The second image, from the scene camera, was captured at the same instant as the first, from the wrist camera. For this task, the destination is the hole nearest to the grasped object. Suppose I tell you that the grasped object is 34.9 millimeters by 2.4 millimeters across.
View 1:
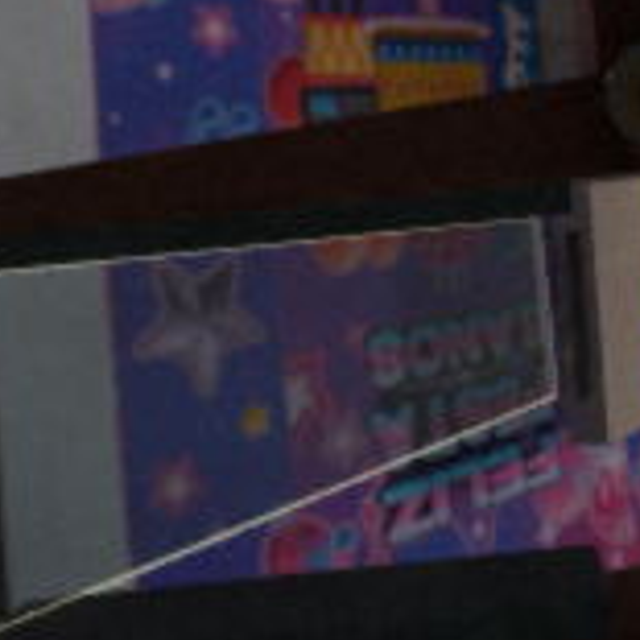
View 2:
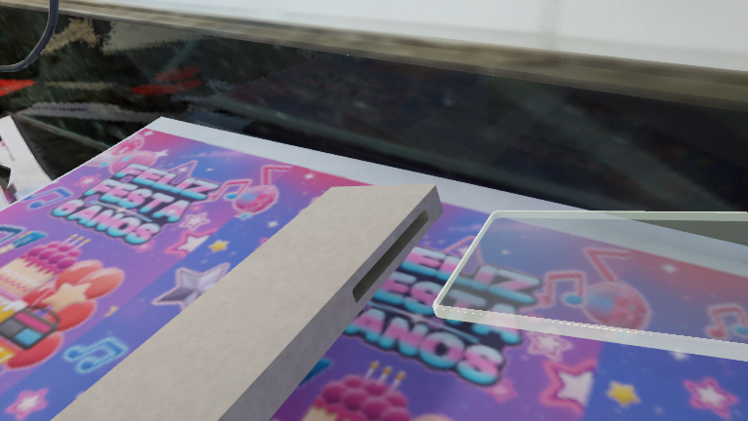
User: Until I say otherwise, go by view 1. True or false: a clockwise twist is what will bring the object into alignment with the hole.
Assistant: True

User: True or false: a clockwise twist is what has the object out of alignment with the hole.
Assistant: False

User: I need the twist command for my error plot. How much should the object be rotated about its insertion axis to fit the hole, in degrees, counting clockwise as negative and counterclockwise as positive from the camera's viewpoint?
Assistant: -2°

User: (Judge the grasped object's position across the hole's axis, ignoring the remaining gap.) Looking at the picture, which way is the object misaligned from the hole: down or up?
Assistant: Up

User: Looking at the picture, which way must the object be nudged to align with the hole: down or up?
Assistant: Down

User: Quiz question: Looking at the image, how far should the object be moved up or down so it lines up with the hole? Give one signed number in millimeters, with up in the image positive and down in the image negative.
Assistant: -4 mm

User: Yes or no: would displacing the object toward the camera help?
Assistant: No

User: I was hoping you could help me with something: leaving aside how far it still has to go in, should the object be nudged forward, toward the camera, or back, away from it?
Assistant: back

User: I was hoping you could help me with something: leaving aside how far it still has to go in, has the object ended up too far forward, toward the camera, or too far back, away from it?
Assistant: forward
